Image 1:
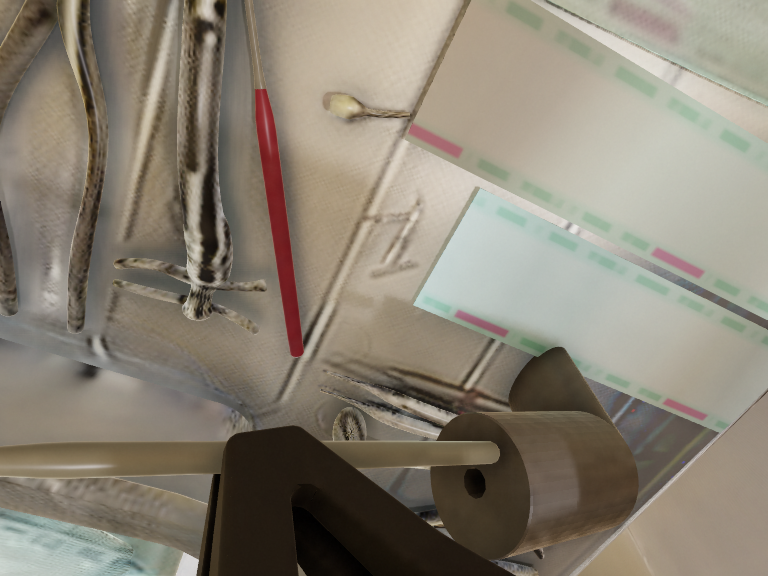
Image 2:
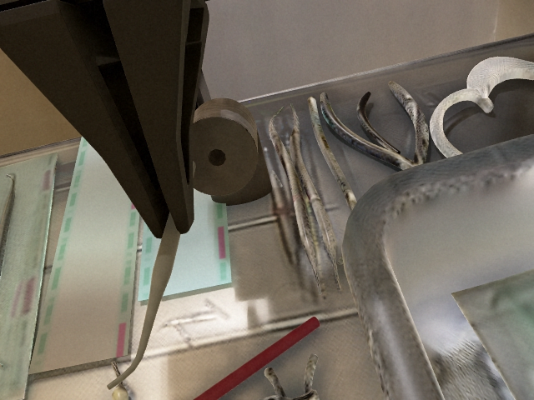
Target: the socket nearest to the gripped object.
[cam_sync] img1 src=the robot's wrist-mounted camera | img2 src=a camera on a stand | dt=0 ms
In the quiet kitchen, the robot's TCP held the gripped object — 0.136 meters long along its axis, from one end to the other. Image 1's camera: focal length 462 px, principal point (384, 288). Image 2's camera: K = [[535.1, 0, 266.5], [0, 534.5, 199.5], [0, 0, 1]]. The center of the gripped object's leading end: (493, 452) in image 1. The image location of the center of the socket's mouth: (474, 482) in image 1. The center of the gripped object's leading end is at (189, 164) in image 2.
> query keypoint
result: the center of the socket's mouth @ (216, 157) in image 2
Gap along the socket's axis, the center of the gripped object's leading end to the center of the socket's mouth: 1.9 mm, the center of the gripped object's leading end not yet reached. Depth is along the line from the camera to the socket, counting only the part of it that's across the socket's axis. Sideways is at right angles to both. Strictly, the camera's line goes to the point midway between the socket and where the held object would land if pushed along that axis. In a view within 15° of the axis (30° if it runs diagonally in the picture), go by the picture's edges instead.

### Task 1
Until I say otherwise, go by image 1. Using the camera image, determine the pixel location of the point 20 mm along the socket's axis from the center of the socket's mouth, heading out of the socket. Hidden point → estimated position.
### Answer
(416, 490)
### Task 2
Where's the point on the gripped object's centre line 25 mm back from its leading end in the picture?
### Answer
(413, 453)
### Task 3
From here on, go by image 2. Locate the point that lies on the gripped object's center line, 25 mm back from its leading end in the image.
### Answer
(184, 186)
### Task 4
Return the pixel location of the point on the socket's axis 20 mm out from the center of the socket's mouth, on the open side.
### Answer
(213, 170)
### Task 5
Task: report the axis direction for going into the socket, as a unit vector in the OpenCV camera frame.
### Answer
[-0.03, -0.34, 0.94]
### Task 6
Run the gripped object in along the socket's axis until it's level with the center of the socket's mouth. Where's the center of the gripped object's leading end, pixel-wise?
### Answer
(190, 163)
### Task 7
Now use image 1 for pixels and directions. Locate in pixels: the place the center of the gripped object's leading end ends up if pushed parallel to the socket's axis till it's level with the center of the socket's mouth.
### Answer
(498, 452)
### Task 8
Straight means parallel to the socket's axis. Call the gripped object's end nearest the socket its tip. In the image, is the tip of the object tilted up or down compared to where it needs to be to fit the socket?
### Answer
down
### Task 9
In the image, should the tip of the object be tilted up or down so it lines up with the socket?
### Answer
up
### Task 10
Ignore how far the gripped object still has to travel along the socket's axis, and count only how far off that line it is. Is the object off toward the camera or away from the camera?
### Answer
toward the camera
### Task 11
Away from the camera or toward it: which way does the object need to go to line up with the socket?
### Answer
away
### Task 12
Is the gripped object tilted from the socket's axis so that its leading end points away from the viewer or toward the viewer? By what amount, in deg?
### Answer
2.1 degrees toward
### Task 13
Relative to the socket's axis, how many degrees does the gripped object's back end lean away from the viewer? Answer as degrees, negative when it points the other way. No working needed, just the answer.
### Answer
2.1
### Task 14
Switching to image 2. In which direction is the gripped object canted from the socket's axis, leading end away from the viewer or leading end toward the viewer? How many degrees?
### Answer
2.7 degrees toward
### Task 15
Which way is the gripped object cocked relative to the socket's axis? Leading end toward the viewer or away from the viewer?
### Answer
toward
